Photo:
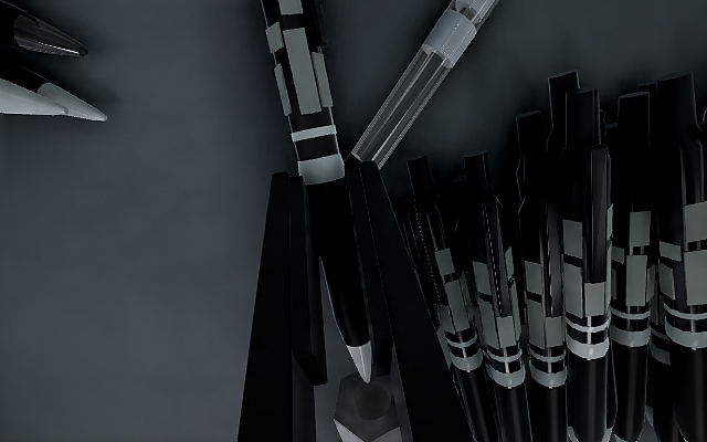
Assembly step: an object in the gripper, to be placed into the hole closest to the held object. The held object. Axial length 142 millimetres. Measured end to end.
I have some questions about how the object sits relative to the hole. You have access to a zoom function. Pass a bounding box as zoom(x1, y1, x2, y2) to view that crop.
zoom(270, 232, 480, 442)
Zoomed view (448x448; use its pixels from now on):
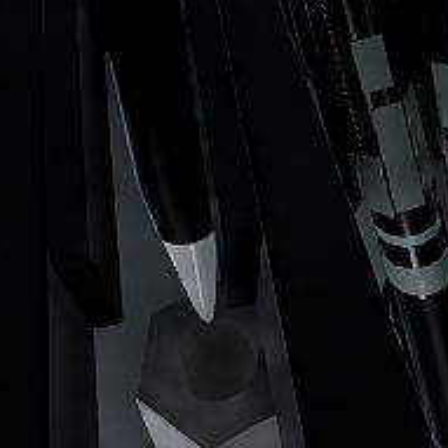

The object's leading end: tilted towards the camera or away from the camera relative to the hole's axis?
towards

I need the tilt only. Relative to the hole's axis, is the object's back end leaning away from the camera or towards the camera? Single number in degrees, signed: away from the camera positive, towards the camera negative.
+20

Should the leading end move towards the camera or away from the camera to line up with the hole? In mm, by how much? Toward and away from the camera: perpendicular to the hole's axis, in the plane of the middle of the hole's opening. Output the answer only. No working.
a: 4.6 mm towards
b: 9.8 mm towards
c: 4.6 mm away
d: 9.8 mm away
a

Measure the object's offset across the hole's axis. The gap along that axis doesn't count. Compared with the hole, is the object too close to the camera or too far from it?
Too far
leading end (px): [207, 318]
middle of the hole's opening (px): [215, 357]
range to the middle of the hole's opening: 11.3 cm
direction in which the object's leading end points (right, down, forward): [0.19, 0.95, 0.23]
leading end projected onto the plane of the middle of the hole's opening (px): [209, 325]
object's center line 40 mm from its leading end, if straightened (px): [152, 120]
